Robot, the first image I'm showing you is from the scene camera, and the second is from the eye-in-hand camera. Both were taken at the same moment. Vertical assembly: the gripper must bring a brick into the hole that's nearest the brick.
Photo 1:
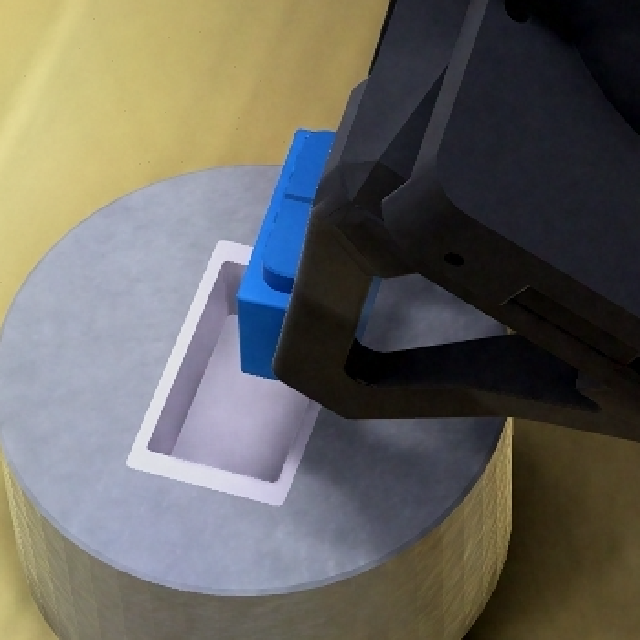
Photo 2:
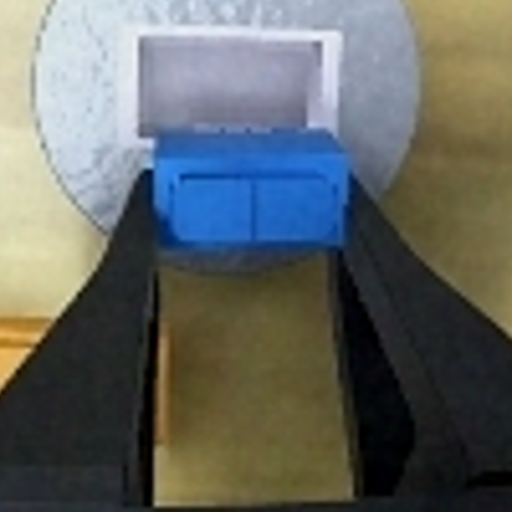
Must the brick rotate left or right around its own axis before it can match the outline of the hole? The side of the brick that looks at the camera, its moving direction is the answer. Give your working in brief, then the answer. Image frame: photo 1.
Across its leading end, its midline runs from (270, 287) to (372, 310)
Matched to the hole, that would run from (270, 285) to (371, 311)
So it's rolled about 2° right
Final answer: left
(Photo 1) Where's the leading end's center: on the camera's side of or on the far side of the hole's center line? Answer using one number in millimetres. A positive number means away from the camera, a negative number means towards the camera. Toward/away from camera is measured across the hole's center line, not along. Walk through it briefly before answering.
Leading end at (321, 298), hole at (249, 369)
Gap along the axis ≈ 21.3 mm
Pushed straight in, it lands at (326, 379)
Its miss has a component of 15.7 px towards the camera
Scale that way ≈ 5.44 px/mm
Offset = 15.7 / 5.44 = 2.9 mm
Final answer: -2.9
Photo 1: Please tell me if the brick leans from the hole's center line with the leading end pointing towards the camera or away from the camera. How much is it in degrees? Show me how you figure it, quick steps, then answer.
Leading end at (321, 298)
10 mm back along its center line: (319, 259)
If it were straight, that would be at (318, 258)
The difference has a component of 0.6 px towards the camera
At about 5.57 px/mm, that's 0.6 / 5.57 = 0.1 mm
Its back end leans asin(0.1 / 10) = 1° that way, so its leading end points away from the camera
Final answer: away, 1°
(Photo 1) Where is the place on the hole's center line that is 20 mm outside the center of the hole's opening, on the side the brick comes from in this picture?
(242, 293)
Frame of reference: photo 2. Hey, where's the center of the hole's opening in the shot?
(229, 89)
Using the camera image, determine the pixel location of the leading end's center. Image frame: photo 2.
(243, 172)
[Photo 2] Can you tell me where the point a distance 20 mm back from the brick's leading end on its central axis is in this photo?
(252, 204)
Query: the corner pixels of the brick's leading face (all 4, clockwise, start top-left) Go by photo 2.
(155, 130), (331, 129), (328, 211), (156, 213)
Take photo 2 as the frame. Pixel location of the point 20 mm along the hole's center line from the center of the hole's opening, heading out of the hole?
(236, 106)
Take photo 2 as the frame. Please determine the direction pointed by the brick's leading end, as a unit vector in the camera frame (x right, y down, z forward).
[-0.12, -0.17, 0.98]
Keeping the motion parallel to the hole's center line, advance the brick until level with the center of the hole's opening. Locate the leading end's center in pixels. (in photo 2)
(234, 146)
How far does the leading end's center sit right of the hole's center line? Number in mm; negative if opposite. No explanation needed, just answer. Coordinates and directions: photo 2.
1.0
